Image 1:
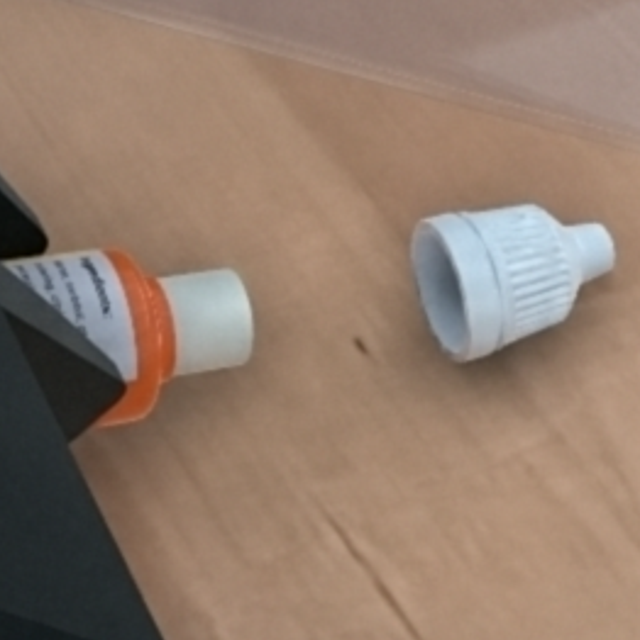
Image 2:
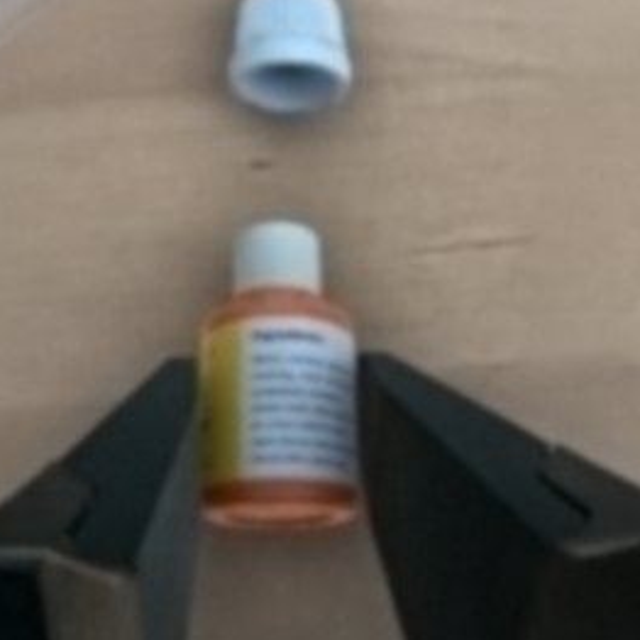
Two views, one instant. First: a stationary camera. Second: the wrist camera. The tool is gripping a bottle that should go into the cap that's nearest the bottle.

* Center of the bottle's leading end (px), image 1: (233, 316)
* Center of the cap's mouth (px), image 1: (439, 291)
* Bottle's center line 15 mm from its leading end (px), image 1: (101, 337)
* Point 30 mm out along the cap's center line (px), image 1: (189, 360)
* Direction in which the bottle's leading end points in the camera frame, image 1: [0.85, -0.15, 0.51]
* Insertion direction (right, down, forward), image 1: [0.89, -0.26, 0.37]
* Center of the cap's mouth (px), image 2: (289, 88)
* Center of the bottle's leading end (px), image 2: (276, 242)
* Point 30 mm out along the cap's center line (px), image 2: (288, 291)
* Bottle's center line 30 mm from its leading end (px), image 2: (278, 467)
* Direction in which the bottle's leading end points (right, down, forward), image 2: [0.03, -0.93, 0.36]
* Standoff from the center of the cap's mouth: 24.2 mm
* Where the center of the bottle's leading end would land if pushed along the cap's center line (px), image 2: (277, 77)
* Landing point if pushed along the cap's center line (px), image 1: (434, 262)
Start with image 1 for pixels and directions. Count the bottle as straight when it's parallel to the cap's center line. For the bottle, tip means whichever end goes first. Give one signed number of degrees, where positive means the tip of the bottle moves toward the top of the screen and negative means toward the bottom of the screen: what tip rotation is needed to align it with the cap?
6
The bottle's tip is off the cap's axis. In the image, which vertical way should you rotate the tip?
Up
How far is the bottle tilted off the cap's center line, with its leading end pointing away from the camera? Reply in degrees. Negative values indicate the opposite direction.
9
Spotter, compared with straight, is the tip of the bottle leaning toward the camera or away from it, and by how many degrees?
Away from the camera, 9°
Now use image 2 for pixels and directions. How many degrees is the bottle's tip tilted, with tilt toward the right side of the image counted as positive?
-2°
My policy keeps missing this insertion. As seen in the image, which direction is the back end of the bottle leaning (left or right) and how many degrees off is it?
Right, 2 degrees
